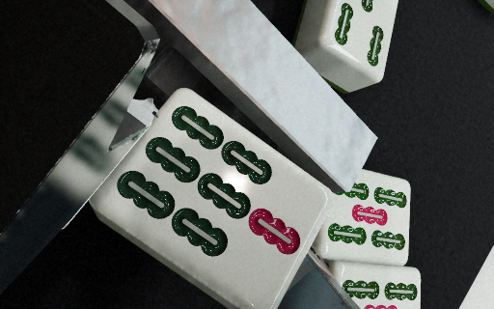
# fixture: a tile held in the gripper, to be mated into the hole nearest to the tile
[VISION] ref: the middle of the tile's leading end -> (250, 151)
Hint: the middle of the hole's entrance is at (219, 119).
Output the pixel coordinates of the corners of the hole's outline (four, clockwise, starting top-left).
(169, 42), (301, 167), (256, 174), (142, 73)
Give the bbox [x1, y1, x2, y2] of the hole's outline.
[142, 42, 301, 174]
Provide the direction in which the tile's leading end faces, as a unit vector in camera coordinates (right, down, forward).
[0.52, -0.76, 0.39]
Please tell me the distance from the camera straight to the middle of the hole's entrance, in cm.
11.0 cm
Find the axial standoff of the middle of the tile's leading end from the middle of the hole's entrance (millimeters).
6
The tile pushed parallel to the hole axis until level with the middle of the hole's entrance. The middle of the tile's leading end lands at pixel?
(261, 134)
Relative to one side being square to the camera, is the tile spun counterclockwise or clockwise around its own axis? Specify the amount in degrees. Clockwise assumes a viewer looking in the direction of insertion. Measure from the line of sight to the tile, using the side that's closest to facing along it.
3° clockwise
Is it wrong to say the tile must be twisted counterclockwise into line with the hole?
Yes
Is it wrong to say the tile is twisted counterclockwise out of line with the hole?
No
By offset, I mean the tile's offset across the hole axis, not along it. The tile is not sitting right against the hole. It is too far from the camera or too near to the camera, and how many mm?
Too near to the camera, by 7 mm.
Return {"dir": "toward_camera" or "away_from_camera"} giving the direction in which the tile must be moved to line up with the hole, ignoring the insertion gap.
{"dir": "away_from_camera"}
